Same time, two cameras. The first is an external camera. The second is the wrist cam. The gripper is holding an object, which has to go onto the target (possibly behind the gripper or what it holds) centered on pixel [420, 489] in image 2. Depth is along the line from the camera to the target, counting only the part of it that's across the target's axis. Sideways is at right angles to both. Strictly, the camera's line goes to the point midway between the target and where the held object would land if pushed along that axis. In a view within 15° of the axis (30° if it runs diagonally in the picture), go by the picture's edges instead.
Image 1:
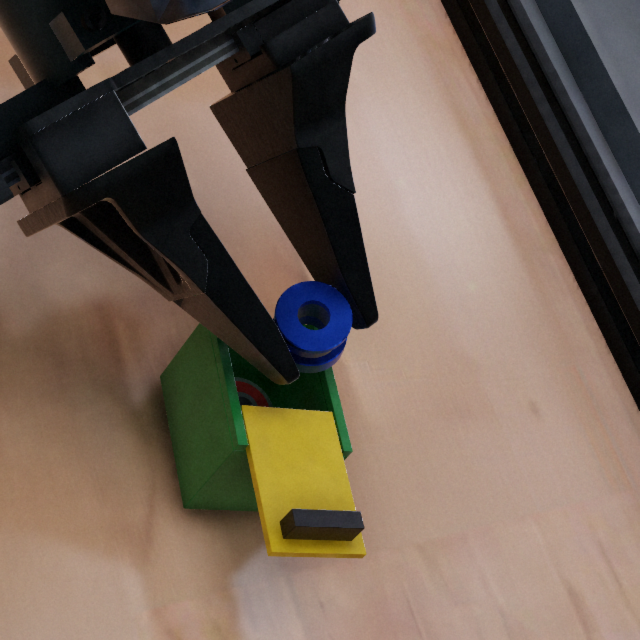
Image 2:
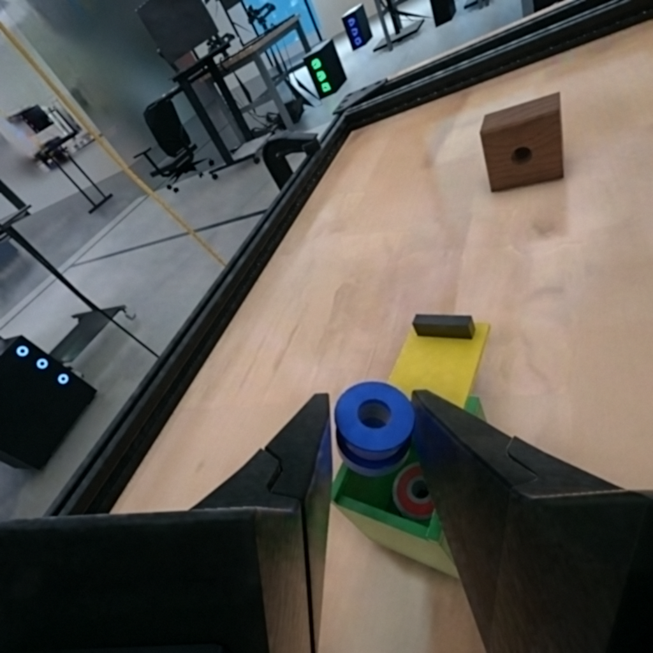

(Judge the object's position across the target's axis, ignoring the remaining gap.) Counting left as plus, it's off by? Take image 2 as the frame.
4.1 mm
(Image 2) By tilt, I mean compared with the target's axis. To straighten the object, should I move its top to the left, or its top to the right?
Top to the left
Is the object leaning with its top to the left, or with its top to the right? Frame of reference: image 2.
Top to the right
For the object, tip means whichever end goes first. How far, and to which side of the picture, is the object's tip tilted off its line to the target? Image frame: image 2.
22° to the left
